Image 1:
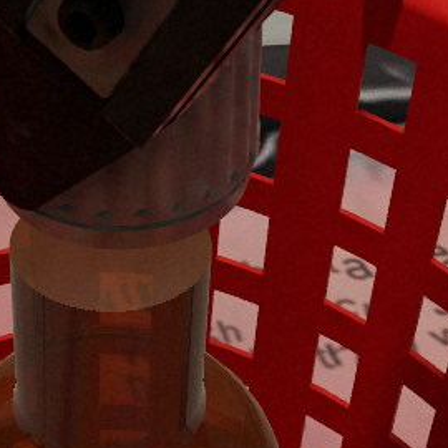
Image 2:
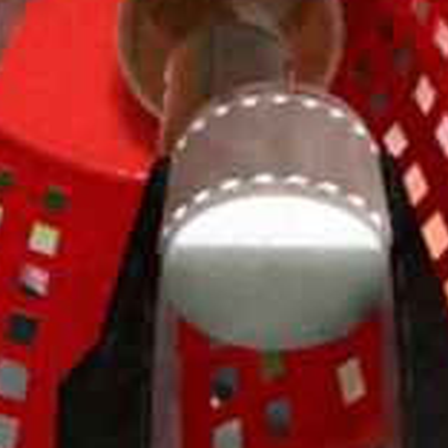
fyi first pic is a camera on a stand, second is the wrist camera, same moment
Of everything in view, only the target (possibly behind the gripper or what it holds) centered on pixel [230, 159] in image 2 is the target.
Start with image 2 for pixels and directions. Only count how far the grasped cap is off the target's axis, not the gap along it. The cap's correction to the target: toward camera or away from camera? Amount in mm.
Away from camera, 3.3 mm.
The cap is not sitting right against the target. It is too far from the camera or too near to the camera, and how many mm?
Too near to the camera, by 3.3 mm.
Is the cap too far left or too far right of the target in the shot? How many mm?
Right, 7.4 mm
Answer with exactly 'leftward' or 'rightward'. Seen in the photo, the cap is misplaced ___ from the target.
rightward
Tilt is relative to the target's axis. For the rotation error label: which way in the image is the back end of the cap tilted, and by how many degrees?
Left, 3°
